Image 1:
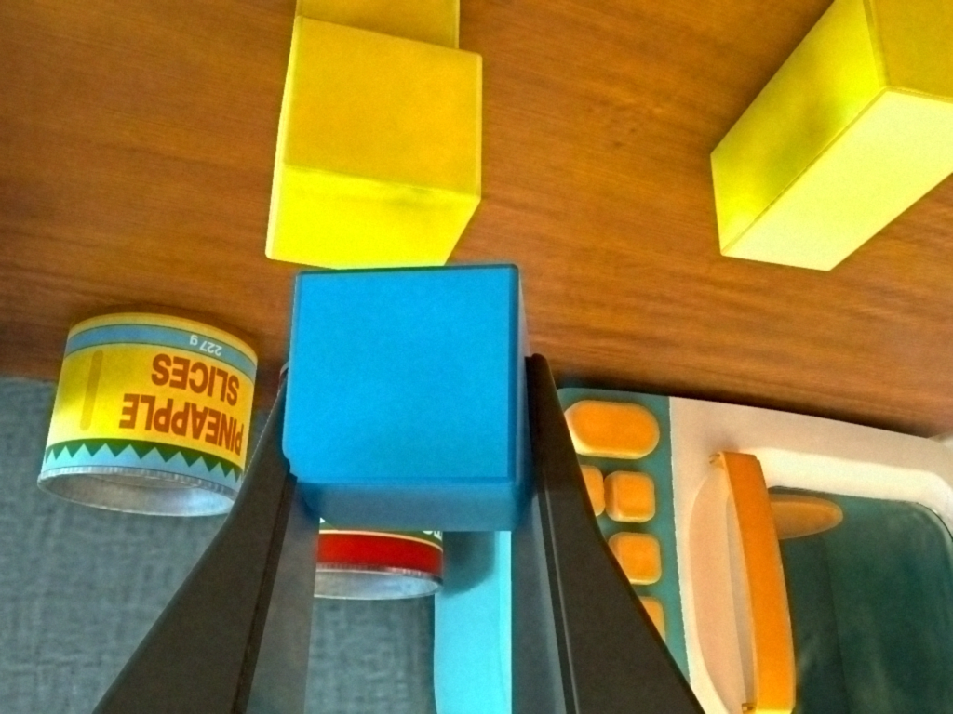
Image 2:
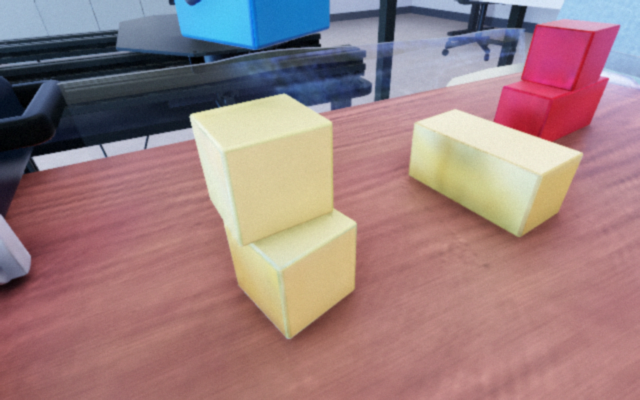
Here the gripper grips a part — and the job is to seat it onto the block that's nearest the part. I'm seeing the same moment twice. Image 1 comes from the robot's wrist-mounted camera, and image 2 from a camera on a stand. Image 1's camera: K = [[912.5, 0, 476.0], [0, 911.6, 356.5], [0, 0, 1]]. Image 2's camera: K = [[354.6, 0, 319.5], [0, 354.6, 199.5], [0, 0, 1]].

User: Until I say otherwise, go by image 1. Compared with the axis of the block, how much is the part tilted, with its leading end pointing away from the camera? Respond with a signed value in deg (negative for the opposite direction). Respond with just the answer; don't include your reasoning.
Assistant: -2
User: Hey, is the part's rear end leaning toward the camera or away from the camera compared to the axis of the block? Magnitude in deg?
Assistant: away, 2°
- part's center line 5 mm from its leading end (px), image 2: (255, 12)
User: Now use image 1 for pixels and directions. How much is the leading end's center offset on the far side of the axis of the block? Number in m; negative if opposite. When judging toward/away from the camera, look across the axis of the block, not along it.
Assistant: -0.0106
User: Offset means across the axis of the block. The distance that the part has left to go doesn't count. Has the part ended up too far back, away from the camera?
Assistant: No
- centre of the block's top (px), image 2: (258, 116)
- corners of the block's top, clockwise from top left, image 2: (187, 113), (285, 92), (336, 120), (220, 152)
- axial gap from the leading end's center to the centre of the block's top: 0.0185 m
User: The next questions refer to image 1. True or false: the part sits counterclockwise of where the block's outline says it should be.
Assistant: True.
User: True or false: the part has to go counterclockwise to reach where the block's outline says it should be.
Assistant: False.
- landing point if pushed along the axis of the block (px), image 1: (427, 201)
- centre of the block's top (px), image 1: (366, 232)
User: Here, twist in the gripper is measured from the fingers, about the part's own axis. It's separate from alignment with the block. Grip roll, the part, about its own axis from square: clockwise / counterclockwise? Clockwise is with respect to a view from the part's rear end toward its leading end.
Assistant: counterclockwise
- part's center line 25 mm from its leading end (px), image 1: (414, 479)
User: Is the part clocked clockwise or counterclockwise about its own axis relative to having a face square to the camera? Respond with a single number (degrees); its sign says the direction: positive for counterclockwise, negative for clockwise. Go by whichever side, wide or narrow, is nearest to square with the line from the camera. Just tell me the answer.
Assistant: +10
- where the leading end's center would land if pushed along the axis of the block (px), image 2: (265, 99)
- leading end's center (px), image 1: (422, 309)
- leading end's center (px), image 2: (257, 33)
